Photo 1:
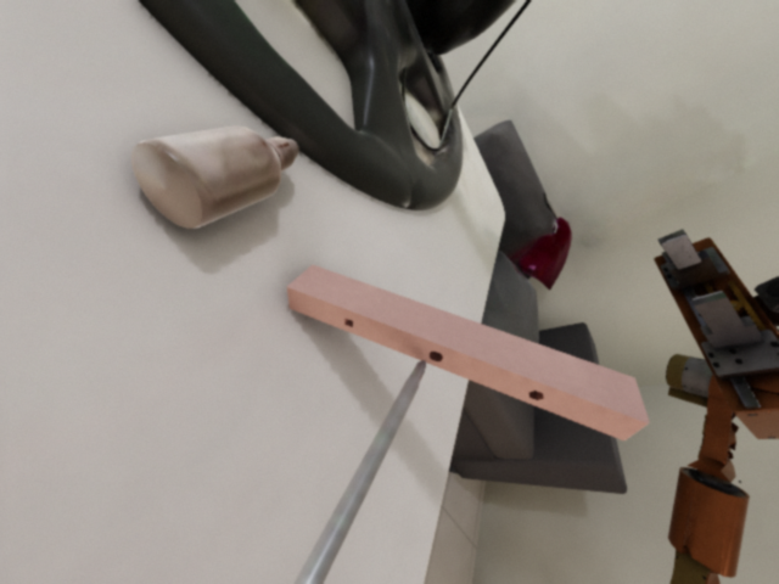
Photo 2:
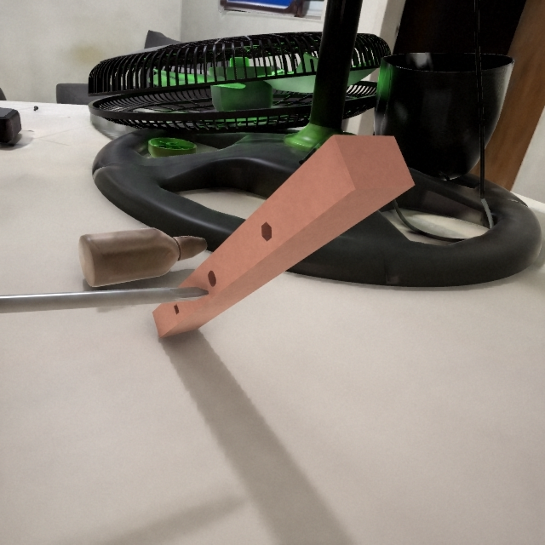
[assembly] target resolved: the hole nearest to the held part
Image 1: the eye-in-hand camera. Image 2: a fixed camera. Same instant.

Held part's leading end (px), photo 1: [424, 361]
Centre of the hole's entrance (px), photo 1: [435, 356]
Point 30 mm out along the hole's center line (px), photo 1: [415, 413]
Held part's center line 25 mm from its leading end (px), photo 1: [404, 398]
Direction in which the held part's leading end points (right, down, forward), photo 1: [0.40, -0.39, 0.83]
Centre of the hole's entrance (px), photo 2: [212, 278]
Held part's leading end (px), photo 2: [208, 292]
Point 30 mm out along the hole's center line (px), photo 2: [135, 293]
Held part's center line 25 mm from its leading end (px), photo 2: [142, 296]
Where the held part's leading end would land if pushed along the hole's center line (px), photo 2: [211, 292]
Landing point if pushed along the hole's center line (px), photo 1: [425, 359]
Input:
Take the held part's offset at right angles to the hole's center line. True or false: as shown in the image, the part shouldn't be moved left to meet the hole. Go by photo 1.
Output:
True
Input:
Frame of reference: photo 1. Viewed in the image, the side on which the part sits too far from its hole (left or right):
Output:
Left
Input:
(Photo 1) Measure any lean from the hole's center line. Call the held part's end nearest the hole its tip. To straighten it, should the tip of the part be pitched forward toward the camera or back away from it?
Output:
The tip should be pitched forward toward the camera.
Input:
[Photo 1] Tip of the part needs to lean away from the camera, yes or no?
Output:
No
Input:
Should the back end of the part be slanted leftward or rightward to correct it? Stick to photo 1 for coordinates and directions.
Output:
It should be slanted rightward.
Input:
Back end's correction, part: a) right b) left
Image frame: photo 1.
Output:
a
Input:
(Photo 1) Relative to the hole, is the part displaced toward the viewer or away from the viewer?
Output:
Away from the viewer
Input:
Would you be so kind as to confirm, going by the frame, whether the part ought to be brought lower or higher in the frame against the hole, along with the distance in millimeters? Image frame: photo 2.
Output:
Higher, 5.2 mm
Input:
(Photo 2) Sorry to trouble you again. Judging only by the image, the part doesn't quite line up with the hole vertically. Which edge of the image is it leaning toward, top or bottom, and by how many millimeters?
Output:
Bottom, 5.2 mm
